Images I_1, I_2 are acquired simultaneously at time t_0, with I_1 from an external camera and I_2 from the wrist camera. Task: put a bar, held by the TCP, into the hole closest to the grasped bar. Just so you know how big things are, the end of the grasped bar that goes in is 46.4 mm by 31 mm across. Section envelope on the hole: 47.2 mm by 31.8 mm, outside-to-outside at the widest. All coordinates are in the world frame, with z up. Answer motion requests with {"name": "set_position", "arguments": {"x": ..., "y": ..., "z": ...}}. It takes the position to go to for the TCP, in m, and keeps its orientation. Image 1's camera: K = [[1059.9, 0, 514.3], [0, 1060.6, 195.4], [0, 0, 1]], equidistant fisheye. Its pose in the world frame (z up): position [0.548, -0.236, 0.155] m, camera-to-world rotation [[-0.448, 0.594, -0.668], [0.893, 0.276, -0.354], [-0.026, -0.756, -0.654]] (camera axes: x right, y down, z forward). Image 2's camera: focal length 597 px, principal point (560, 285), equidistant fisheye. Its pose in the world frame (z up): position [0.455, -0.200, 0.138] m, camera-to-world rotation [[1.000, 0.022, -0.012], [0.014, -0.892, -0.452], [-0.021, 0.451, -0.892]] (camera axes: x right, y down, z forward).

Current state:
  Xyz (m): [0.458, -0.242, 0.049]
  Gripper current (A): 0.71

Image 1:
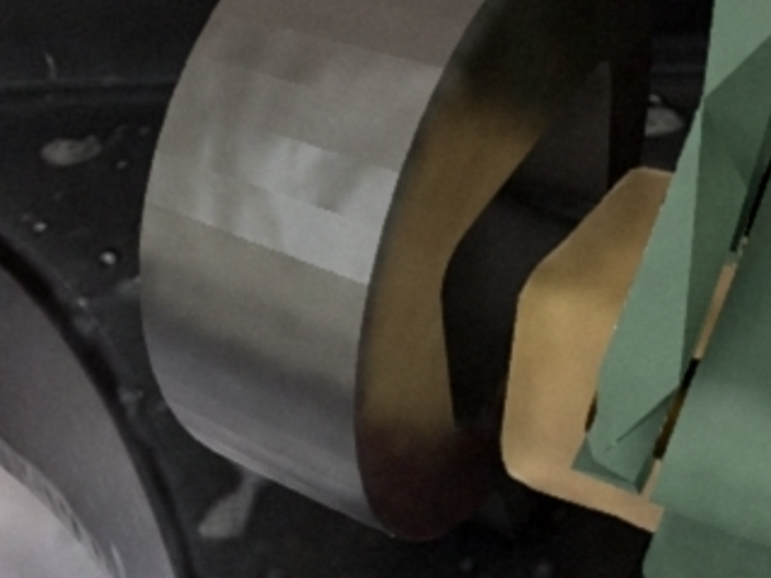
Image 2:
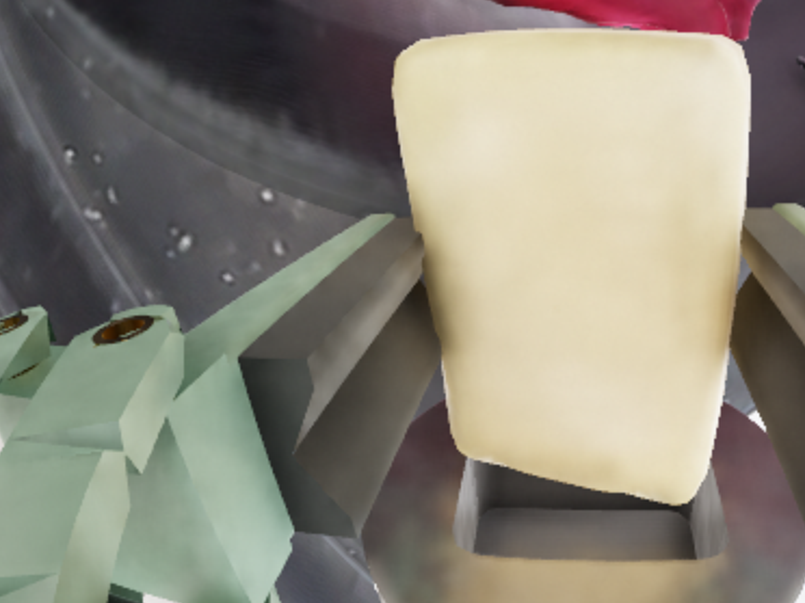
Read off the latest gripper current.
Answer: 0.71 A
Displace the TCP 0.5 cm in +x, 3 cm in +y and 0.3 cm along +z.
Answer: {"name": "set_position", "arguments": {"x": 0.463, "y": -0.212, "z": 0.052}}
